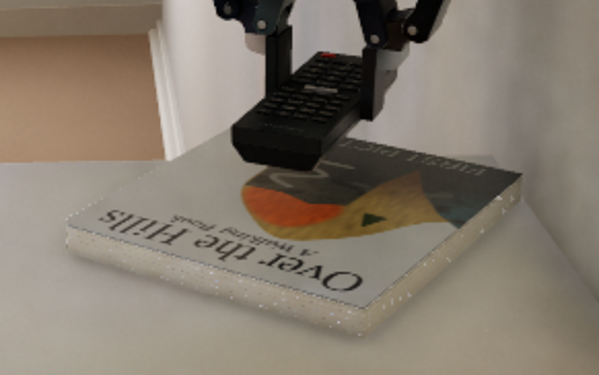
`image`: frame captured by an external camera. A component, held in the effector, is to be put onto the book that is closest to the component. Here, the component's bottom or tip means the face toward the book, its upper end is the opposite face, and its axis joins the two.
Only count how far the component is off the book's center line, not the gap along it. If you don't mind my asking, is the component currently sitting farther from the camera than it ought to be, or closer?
farther
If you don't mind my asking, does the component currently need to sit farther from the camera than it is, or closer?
closer
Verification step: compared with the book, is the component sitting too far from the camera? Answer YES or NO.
YES
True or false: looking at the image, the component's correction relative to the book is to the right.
False
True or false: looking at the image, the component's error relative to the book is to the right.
True
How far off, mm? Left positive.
-8.7 mm
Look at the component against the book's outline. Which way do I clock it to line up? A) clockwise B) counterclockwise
A
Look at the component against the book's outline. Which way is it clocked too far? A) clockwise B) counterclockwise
B
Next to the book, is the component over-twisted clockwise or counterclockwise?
counterclockwise
